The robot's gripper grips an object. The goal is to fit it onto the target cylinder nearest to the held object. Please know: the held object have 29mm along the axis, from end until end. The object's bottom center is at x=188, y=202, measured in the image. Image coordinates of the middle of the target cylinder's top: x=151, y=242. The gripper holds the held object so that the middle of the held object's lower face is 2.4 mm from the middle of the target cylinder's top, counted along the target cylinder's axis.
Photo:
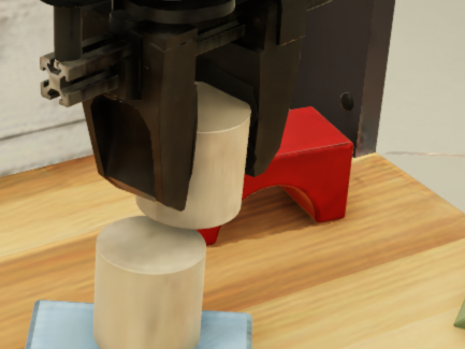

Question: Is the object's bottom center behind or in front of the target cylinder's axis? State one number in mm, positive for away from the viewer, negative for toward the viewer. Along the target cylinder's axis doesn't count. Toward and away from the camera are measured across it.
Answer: 18
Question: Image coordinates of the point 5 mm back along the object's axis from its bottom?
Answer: x=189, y=186
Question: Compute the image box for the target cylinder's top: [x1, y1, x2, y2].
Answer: [95, 214, 206, 272]
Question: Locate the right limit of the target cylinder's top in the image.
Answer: x=206, y=245
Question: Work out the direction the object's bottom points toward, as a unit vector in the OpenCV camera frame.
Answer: [-0.09, 0.85, 0.52]
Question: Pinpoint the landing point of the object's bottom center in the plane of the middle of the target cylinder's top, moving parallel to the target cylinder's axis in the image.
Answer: x=187, y=209
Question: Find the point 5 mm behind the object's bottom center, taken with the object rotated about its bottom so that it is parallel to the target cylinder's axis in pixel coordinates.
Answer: x=189, y=186
